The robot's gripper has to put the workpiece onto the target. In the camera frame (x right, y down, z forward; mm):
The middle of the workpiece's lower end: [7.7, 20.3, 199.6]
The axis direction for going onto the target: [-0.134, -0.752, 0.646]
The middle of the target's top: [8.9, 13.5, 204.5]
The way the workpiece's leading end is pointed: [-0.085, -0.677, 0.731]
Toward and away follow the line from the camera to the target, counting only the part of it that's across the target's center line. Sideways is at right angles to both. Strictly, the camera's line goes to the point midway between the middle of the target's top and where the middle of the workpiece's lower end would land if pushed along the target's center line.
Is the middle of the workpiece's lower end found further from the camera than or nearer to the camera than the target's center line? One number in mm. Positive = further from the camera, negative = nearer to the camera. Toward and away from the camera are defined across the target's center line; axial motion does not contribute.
+0.3

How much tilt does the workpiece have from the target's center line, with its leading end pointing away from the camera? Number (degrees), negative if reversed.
+6.9

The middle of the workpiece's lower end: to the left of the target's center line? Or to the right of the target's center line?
Left

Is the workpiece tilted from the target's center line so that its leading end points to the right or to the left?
Right
